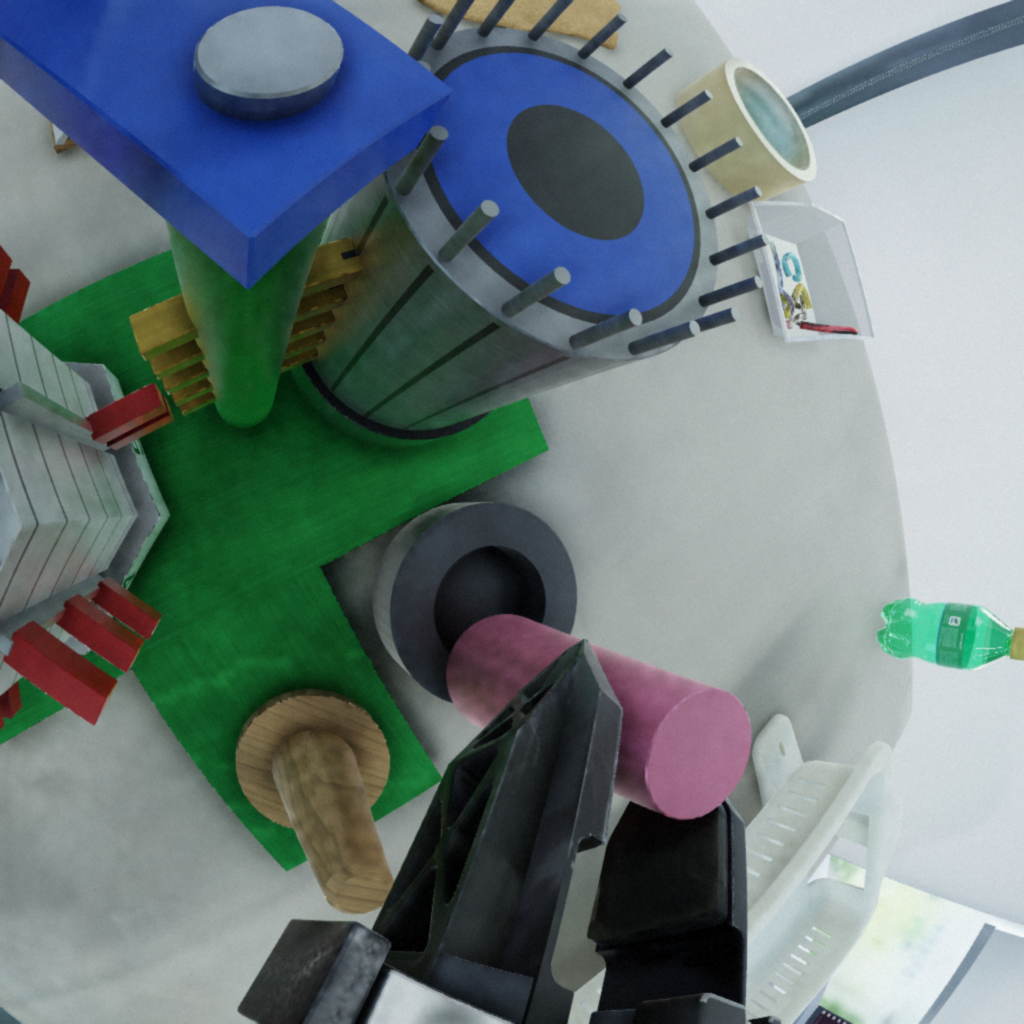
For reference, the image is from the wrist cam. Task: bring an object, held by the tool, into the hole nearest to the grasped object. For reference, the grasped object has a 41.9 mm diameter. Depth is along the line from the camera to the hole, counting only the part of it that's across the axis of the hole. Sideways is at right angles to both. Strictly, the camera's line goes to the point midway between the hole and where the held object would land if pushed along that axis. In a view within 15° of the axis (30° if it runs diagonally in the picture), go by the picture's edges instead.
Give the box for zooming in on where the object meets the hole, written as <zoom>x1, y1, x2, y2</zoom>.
<zoom>280, 414, 890, 1024</zoom>
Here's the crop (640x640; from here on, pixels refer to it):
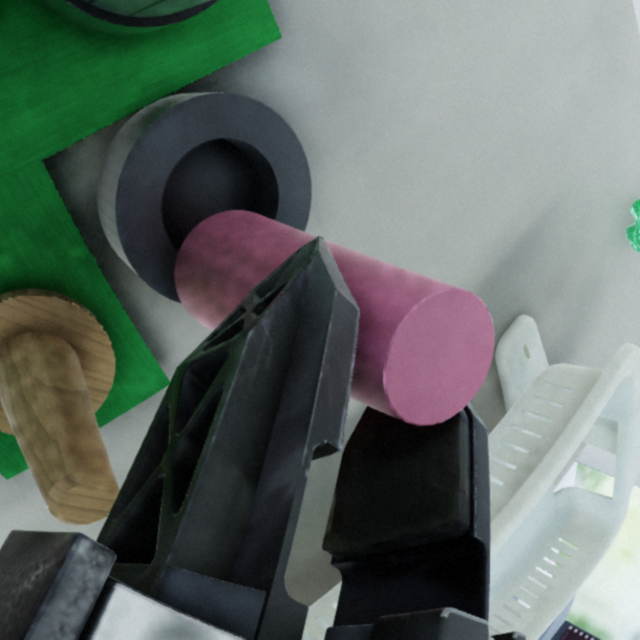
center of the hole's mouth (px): (223, 203)
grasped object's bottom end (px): (236, 272)
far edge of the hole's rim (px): (271, 229)
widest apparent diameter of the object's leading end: 124 px
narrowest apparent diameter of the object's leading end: 117 px
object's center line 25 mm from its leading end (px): (264, 285)
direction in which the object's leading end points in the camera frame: [-0.34, 0.14, 0.93]
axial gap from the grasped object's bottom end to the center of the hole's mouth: 10.7 mm
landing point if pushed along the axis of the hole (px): (221, 263)
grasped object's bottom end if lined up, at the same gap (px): (237, 209)
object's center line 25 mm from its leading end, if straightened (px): (276, 295)
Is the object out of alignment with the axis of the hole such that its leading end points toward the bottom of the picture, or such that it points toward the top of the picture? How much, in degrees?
3° down
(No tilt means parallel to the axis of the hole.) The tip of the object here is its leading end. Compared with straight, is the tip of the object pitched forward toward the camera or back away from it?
The tip is pitched back away from the camera.
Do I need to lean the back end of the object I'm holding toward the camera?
No.
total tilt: 12°
